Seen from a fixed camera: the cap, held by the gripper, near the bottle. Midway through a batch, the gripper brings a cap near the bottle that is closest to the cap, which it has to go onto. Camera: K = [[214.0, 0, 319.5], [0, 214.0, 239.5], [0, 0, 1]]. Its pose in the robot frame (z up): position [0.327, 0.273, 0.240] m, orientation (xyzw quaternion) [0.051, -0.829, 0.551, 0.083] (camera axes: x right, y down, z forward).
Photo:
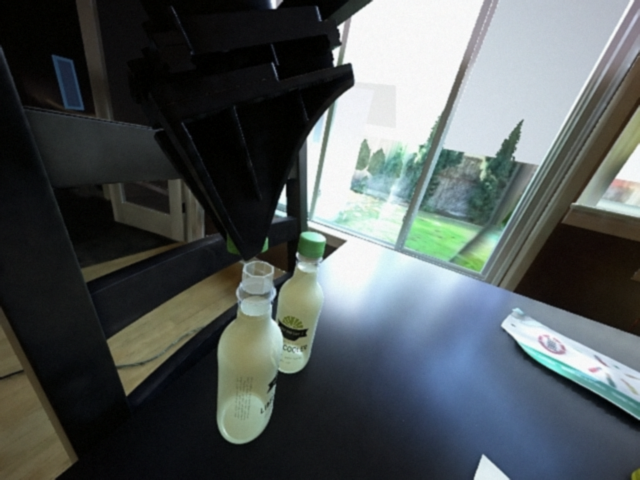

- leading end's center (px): [248, 248]
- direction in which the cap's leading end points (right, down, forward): [-0.06, 0.96, 0.27]

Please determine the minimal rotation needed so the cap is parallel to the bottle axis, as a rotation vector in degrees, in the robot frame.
[-7, -8, 0]

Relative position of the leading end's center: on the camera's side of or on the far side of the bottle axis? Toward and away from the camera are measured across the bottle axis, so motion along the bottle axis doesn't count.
far side

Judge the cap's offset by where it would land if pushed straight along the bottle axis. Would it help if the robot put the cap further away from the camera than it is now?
No

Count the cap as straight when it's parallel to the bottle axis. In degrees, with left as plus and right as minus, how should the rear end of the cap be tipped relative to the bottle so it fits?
-6°

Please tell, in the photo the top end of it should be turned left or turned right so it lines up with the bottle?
right

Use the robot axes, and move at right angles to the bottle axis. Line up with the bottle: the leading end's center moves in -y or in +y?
+y
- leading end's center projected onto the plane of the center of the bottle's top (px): [247, 259]
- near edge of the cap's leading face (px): [246, 255]
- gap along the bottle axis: 0.87 cm

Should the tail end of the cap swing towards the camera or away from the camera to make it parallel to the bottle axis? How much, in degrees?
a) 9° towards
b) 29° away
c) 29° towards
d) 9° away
a

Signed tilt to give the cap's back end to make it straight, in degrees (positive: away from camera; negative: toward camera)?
-9°
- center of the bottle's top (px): [259, 268]

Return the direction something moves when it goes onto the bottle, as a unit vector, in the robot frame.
[0.00, 0.00, -1.00]

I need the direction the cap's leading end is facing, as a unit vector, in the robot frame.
[-0.13, 0.13, -0.98]

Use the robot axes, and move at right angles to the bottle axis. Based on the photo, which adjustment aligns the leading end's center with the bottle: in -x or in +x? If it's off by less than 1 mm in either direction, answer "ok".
-x
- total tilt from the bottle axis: 11°
